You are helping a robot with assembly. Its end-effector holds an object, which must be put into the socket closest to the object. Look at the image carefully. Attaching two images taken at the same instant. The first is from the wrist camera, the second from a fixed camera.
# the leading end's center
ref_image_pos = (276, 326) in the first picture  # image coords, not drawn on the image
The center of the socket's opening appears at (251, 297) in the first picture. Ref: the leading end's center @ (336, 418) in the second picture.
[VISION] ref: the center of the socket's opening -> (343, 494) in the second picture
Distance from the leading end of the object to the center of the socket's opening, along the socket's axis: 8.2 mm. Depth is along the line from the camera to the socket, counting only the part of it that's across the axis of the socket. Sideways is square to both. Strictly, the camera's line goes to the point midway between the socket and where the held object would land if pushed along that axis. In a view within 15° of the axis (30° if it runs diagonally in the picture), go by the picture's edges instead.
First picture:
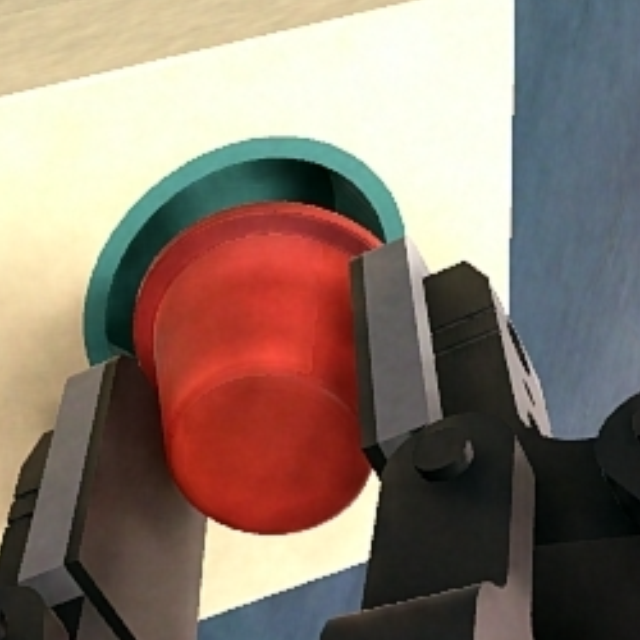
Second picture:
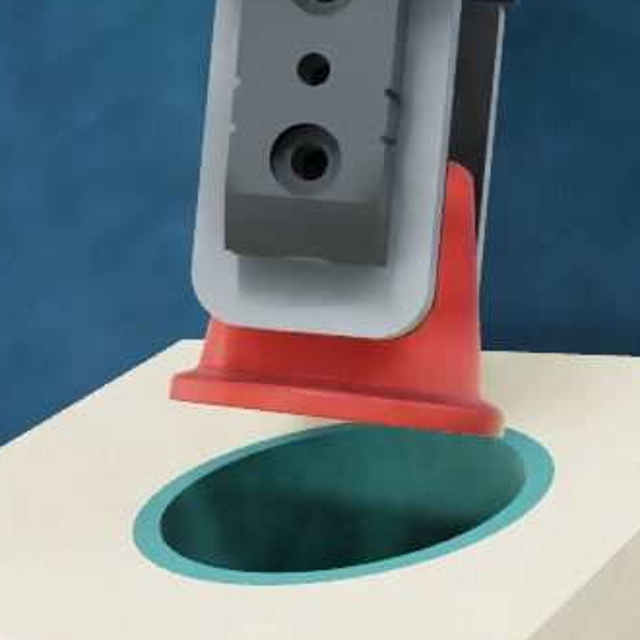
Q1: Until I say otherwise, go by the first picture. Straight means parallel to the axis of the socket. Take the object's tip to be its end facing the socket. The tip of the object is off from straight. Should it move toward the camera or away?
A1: toward

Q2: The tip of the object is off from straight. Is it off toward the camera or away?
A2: away

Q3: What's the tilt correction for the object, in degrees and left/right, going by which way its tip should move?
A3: 20° left

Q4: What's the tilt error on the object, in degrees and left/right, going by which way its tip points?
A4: 20° right

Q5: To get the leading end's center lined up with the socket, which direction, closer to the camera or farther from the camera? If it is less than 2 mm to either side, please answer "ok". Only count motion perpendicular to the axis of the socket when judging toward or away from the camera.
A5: ok

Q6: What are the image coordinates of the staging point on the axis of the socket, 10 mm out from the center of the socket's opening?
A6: (283, 337)

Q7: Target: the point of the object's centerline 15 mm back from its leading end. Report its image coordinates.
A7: (272, 397)

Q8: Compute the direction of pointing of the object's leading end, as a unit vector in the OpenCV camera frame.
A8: [0.02, -0.50, 0.87]

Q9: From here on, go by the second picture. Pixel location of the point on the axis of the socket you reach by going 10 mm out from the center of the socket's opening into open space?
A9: (327, 402)

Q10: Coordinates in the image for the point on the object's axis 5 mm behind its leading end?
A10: (341, 369)

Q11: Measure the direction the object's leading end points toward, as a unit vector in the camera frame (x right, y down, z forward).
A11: [-0.11, 0.99, -0.01]

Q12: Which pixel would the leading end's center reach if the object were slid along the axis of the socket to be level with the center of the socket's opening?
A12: (349, 494)

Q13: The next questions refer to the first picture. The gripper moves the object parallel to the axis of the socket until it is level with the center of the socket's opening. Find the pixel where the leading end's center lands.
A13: (249, 293)
